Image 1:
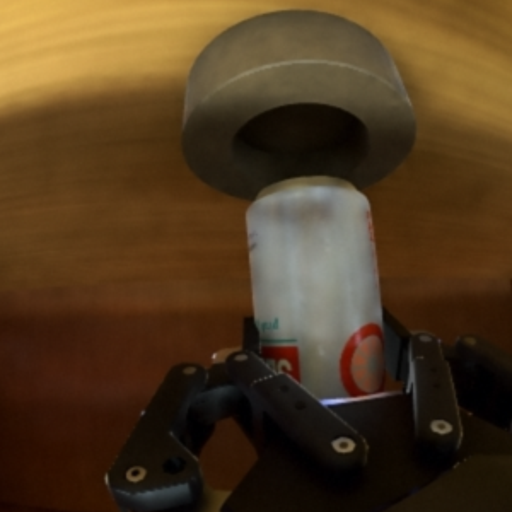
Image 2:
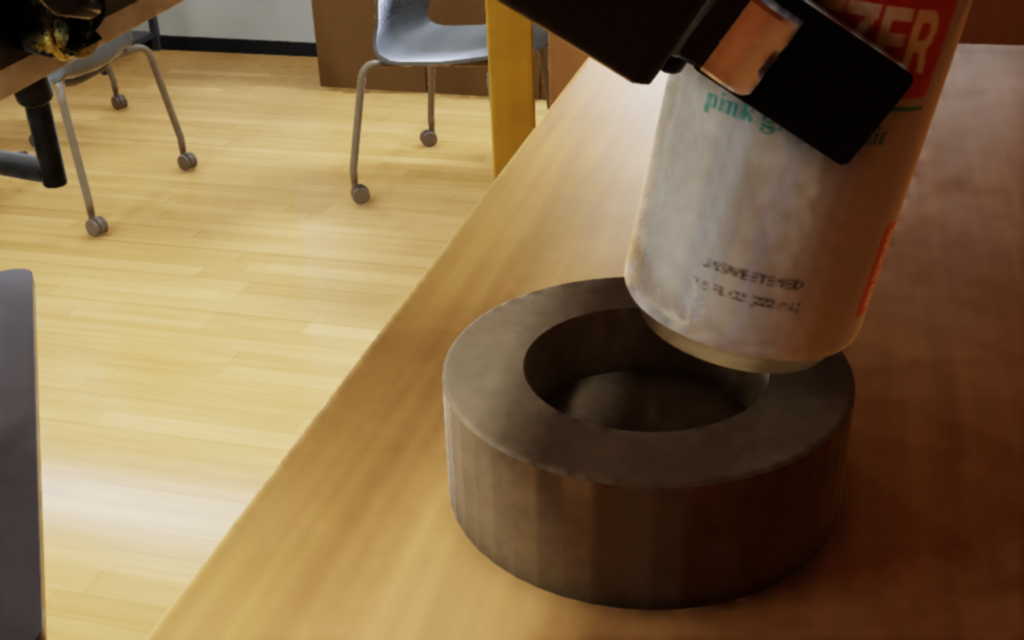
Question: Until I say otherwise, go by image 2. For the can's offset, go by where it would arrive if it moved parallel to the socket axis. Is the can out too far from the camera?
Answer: Yes
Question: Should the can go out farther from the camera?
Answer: No
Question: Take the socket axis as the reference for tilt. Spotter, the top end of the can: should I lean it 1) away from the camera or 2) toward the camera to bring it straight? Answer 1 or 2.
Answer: 2
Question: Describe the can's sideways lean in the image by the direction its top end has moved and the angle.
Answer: Right, 10°
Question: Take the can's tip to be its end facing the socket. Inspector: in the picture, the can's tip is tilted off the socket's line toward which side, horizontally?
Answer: Left
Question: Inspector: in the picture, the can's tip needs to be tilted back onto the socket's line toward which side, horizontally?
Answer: Right
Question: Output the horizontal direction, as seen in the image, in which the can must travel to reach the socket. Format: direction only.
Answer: left
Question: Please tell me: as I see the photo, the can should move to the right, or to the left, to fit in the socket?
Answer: To the left
